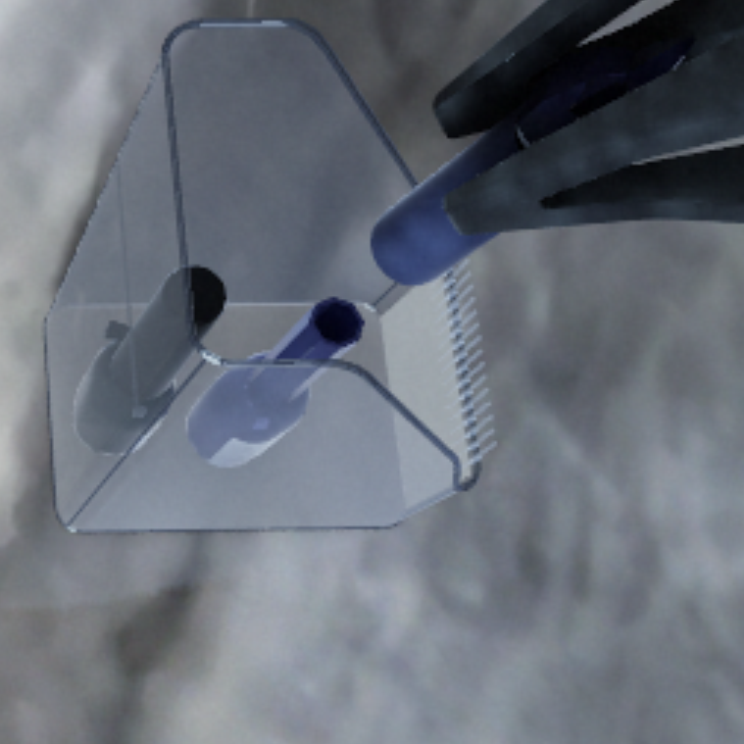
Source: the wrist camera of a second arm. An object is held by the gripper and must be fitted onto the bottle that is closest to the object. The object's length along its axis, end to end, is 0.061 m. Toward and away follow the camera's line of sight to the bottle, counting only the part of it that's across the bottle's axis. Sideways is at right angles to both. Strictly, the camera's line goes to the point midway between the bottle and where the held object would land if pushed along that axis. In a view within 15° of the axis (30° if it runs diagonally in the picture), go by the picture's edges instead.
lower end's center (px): (408, 247)
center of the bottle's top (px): (337, 322)
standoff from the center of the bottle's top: 0.0350 m
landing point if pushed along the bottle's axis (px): (330, 323)
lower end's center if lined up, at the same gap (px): (415, 246)
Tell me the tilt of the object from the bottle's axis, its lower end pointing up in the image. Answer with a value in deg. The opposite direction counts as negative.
6
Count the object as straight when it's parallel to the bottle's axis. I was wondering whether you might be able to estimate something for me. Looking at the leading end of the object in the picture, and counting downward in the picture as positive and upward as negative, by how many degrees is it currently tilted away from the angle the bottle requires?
-6°
